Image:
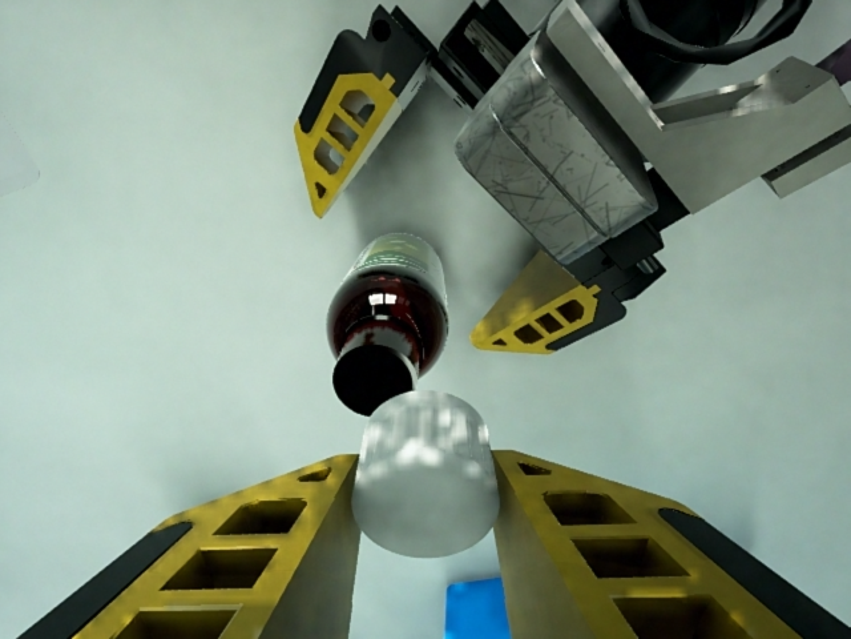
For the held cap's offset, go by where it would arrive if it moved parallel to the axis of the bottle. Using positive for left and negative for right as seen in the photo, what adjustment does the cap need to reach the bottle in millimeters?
+15.3 mm

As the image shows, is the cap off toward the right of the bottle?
Yes

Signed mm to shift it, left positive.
15.3 mm
